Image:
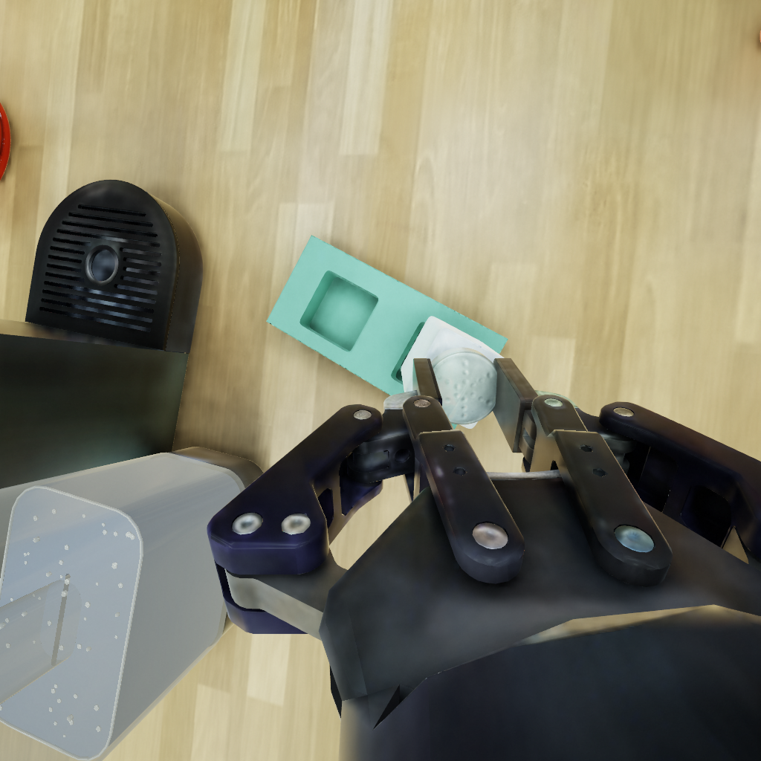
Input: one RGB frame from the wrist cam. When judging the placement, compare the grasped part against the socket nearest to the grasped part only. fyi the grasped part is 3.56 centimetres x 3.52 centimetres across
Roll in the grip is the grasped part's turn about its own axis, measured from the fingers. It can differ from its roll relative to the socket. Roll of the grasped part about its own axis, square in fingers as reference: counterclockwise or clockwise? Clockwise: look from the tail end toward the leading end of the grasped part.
clockwise
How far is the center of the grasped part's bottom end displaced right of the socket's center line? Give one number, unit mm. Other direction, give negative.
5.7
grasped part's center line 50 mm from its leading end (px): (457, 379)
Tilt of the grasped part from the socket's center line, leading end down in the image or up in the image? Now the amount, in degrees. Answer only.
up, 15°
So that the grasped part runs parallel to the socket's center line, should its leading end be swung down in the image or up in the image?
down
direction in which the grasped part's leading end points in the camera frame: [0.01, -0.25, 0.97]
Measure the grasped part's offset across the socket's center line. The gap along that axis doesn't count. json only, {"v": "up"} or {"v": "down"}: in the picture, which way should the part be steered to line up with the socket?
{"v": "down"}
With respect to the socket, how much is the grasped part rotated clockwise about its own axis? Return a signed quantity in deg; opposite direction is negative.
-1
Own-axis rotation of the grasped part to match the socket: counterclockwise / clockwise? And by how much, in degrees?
clockwise, 1°
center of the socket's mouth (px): (433, 364)
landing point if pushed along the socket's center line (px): (443, 358)
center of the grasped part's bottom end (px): (442, 357)
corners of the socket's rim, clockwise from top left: (421, 320), (480, 352), (446, 410), (389, 376)
